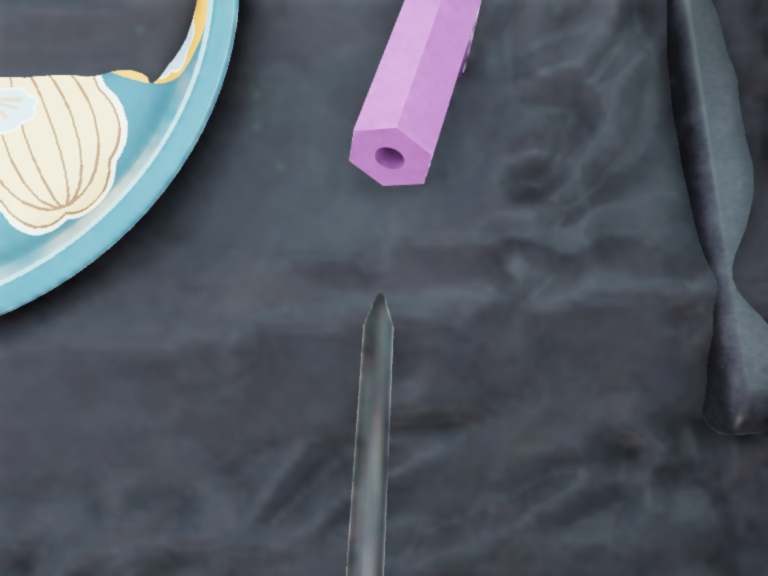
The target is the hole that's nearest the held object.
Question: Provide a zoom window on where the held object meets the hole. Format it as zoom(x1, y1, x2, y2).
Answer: zoom(230, 130, 580, 480)
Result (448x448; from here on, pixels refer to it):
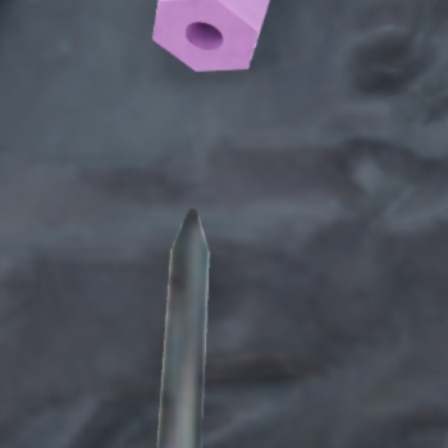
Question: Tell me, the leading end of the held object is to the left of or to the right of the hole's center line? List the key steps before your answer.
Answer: Leading end at (192, 211), hole at (204, 36)
Gap along the axis ≈ 28.9 mm
Pushed straight in, it lands at (240, 59)
Its miss has a component of 42.1 px right
Scale that way ≈ 6.39 px/mm
Offset = 42.1 / 6.39 = 6.6 mm
=> Right
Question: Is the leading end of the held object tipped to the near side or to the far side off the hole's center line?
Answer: Far side
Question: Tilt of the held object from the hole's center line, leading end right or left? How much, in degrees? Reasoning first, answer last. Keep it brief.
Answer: Leading end at (192, 211)
30 mm back along its center line: (181, 407)
If it were straight, that would be at (129, 409)
The difference has a component of 47.4 px right
At about 8.01 px/mm, that's 47.4 / 8.01 = 5.9 mm
Its back end leans asin(5.9 / 30) = 11° that way, so its leading end points left
=> 11 deg left
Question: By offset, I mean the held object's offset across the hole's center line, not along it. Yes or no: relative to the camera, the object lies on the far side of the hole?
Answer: Yes
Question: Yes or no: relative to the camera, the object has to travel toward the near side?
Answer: Yes
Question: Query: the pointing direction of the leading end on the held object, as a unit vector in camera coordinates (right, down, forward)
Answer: [0.04, -0.80, 0.61]
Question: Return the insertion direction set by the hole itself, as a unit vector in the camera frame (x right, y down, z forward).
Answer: [0.26, -0.83, 0.50]
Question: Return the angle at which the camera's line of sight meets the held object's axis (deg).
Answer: 53
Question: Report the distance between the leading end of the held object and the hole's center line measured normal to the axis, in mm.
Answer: 7.0
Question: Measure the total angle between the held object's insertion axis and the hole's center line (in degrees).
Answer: 14
